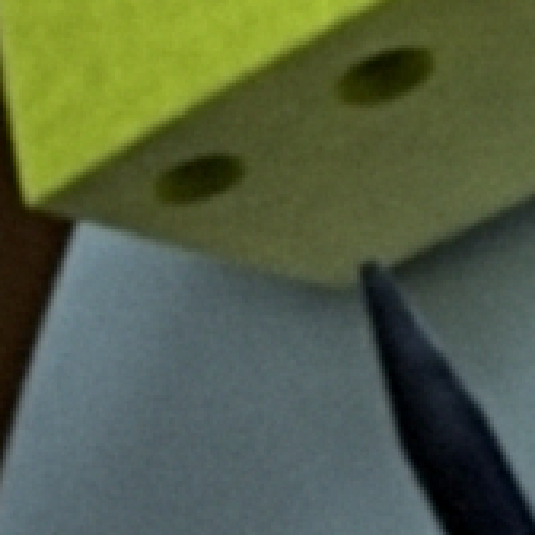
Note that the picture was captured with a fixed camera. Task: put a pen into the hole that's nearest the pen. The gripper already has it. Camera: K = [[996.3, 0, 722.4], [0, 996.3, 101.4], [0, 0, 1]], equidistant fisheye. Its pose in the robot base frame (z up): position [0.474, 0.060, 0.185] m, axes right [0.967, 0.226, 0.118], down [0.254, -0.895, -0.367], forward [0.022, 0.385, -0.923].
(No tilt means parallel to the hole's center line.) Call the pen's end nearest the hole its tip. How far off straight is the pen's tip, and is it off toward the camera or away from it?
14°, toward the camera
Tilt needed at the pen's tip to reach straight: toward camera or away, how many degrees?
Away, 14°
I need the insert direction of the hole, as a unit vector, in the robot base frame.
[-0.64, 0.77, 0.00]
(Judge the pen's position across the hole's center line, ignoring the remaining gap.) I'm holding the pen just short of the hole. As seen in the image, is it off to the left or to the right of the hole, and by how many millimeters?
To the left, 8.9 mm
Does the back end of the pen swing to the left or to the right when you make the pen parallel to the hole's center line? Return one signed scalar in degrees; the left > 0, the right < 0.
+1
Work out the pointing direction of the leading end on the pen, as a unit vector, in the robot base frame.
[-0.62, 0.75, 0.24]
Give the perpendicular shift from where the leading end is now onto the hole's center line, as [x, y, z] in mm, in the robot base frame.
[6.8, 5.6, -1.5]
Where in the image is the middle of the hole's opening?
(385, 77)
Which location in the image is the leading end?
(367, 262)
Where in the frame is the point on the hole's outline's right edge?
(438, 58)
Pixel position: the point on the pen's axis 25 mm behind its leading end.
(467, 481)
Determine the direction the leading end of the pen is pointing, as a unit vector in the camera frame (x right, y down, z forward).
[-0.40, -0.91, 0.05]
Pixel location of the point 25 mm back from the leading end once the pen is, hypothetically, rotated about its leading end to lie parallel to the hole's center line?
(461, 488)
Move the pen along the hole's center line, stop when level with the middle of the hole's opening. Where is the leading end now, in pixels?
(310, 102)
